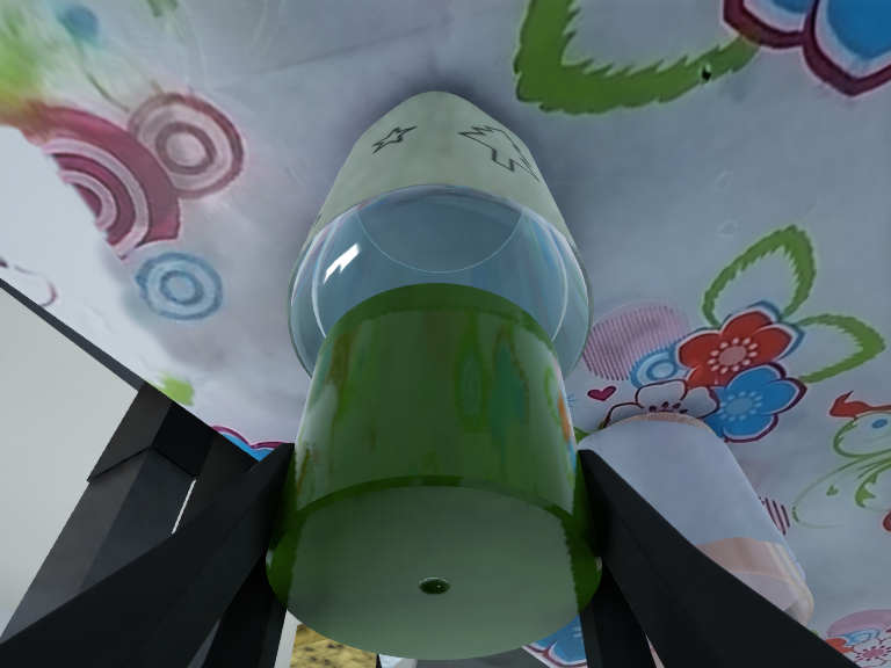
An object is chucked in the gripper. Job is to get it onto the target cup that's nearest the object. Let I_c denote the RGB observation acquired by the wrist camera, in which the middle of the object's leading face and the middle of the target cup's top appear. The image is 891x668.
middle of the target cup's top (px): (440, 337)
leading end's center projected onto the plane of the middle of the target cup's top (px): (438, 361)
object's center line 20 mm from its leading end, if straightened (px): (437, 457)
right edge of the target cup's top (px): (585, 337)
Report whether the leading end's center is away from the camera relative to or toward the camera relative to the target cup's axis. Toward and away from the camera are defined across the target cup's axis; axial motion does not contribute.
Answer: away
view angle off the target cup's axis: 38°
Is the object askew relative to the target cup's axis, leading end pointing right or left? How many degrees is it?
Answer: 1° right
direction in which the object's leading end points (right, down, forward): [0.00, -0.62, 0.79]
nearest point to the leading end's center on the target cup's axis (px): (440, 359)
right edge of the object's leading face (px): (559, 385)
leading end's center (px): (437, 384)
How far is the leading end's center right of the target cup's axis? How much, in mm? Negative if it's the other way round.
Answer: -0.5
